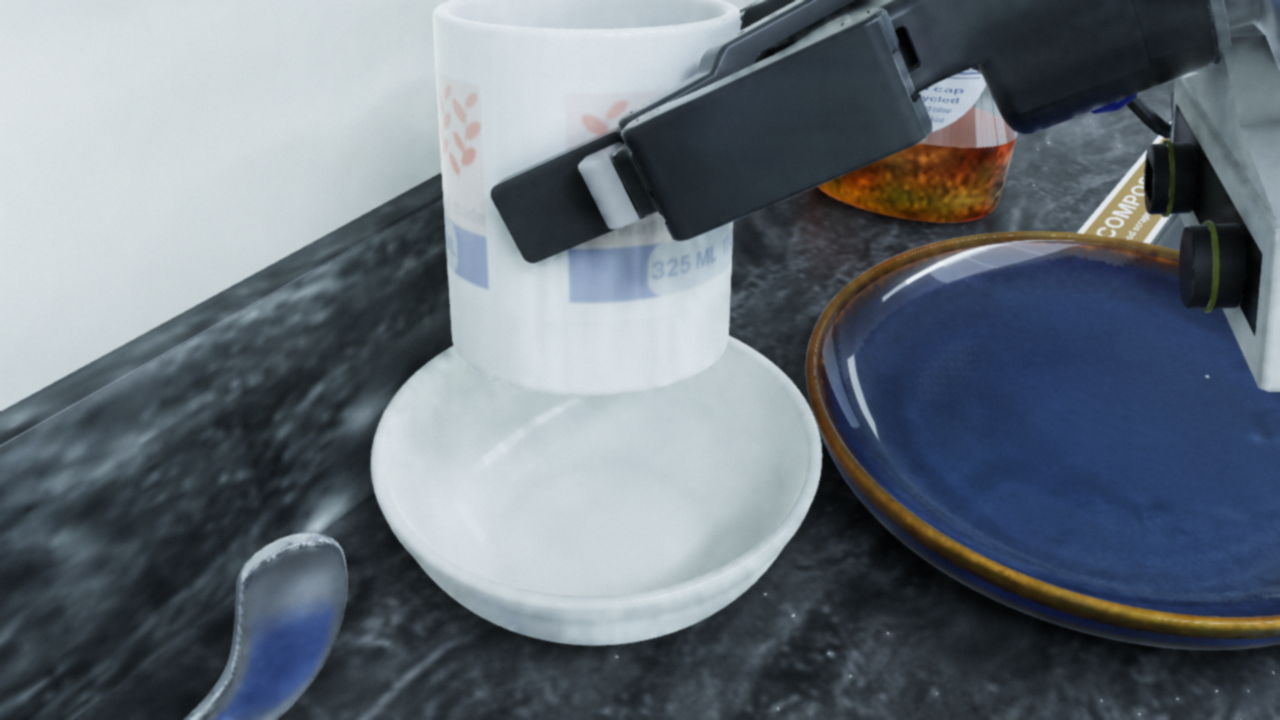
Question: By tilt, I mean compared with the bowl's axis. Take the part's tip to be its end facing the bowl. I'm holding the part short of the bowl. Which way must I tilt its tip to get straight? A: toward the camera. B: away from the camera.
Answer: B
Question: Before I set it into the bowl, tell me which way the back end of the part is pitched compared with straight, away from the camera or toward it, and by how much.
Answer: Away from the camera by 12.8°
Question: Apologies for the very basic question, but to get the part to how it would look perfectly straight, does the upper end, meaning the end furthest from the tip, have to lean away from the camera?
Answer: No
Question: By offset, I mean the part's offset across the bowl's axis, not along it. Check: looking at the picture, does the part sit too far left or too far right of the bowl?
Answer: Too far left
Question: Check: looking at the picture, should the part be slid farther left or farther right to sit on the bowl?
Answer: Farther right
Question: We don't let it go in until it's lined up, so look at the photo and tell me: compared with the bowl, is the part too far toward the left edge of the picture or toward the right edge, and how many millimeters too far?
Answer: Toward the left edge, 1.1 mm
